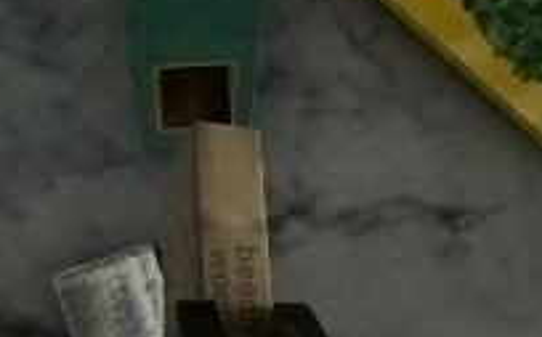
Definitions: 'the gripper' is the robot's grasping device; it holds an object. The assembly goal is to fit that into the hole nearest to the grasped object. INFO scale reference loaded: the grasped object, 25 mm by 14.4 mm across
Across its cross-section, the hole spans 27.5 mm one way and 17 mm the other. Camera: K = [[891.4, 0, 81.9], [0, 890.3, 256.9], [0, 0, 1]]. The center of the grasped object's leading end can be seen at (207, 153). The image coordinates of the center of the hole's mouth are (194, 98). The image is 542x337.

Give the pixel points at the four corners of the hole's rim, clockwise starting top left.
(154, 69), (233, 64), (230, 125), (161, 129)
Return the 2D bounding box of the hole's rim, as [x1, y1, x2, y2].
[154, 64, 233, 129]
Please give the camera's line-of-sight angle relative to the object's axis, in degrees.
59°
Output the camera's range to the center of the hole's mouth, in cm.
21.0 cm
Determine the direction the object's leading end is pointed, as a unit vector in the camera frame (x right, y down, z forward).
[0.02, -0.91, 0.42]
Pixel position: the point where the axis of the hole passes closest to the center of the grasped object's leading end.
(197, 162)
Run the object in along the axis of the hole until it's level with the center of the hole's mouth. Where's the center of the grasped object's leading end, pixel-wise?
(204, 89)
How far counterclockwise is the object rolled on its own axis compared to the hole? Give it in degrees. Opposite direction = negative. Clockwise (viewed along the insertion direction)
-19
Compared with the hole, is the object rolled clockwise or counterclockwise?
Clockwise
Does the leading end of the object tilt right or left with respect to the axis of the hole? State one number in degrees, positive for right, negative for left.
0
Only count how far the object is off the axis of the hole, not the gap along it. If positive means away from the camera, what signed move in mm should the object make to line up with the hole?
+4.1 mm
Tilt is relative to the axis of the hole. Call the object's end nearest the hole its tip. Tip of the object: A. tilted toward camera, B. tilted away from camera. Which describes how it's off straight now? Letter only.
B
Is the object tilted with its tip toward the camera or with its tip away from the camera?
It's tilted 5° with its tip away from the camera.
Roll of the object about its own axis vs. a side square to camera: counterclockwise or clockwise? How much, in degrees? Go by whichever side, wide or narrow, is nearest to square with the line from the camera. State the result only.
Clockwise, 20°
